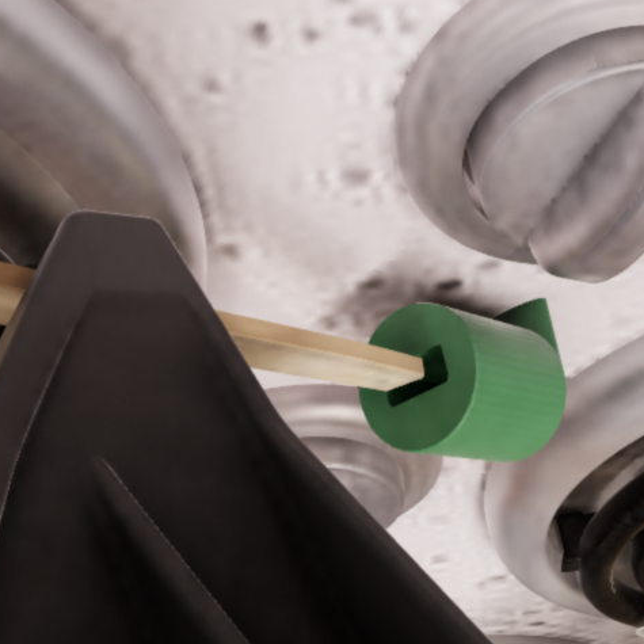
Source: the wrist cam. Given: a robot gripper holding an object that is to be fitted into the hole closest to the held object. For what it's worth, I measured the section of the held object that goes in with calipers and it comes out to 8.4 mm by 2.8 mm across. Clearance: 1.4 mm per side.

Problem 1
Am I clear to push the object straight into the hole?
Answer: No. Twist the object 5° counterclockwise, as seen from its rear end. Then push it straight in.
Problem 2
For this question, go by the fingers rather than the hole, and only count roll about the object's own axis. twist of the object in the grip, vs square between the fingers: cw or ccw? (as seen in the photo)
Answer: cw
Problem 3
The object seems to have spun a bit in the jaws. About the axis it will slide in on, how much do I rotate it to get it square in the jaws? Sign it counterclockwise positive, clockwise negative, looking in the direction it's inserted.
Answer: 12°
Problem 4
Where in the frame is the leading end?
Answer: (402, 375)
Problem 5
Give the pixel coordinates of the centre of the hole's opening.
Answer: (414, 376)
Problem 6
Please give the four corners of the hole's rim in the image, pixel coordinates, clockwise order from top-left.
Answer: (381, 372), (440, 343), (449, 380), (389, 408)
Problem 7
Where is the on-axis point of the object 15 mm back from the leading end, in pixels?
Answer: (332, 360)
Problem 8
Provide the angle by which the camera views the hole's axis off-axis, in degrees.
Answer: 39
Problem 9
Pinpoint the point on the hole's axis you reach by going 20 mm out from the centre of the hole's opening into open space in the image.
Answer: (319, 358)
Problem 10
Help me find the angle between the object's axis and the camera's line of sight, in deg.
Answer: 39
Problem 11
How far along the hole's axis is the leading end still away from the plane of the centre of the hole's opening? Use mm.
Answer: 2.9 mm
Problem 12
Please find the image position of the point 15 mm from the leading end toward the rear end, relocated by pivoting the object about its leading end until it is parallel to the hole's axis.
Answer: (331, 361)
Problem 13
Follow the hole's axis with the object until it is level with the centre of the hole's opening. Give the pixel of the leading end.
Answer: (415, 377)
